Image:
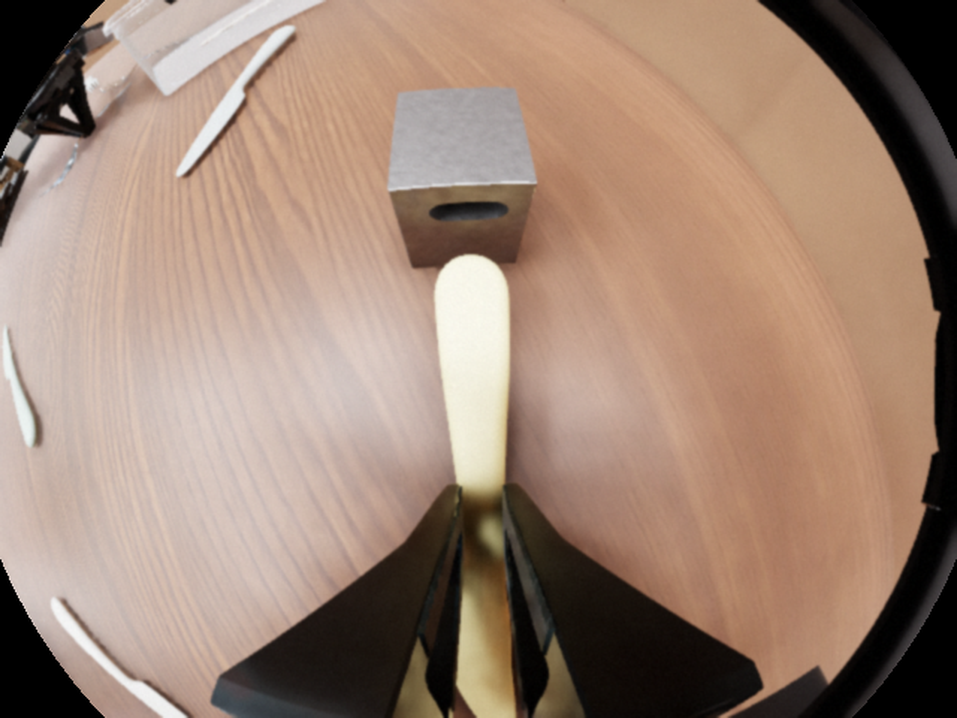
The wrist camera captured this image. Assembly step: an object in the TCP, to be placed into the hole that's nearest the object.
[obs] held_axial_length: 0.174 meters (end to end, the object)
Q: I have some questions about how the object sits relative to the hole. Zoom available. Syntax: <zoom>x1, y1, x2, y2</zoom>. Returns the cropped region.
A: <zoom>300, 170, 770, 640</zoom>
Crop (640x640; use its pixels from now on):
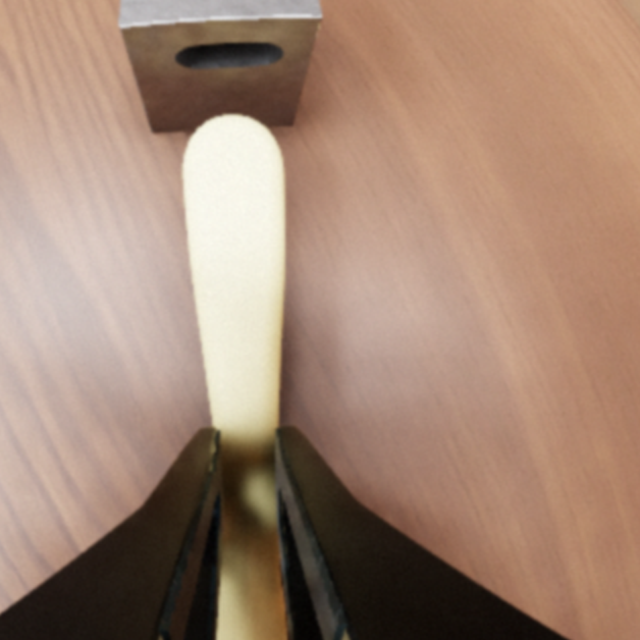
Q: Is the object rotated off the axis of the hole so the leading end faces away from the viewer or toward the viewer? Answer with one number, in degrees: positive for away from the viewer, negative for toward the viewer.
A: -3
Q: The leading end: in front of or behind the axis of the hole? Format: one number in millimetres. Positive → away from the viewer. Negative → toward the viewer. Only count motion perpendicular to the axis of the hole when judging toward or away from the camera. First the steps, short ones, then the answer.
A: Leading end at [230, 116], hole at [229, 55]
Gap along the axis ≈ 8.2 mm
Pushed straight in, it lands at [228, 87]
Its miss has a component of 31.5 px away from the viewer
Scale that way ≈ 2.45 px/mm
Offset = 31.5 / 2.45 = 12.9 mm
So: 12.9
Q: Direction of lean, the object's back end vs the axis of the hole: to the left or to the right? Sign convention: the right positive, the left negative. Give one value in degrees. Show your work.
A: Leading end at [230, 116]
50 mm back along its center line: [242, 338]
If it were straight, that would be at [245, 337]
The difference has a component of 2.8 px to the left
At about 4.85 px/mm, that's 2.8 / 4.85 = 0.6 mm
Its back end leans asin(0.6 / 50) = 1° that way, so its leading end points to the right
So: -1
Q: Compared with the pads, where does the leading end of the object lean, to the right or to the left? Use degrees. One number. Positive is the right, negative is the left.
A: -2
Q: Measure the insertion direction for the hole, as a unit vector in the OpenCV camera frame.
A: [-0.07, -0.97, 0.22]
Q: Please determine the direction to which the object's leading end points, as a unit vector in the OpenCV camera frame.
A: [-0.06, -0.98, 0.16]
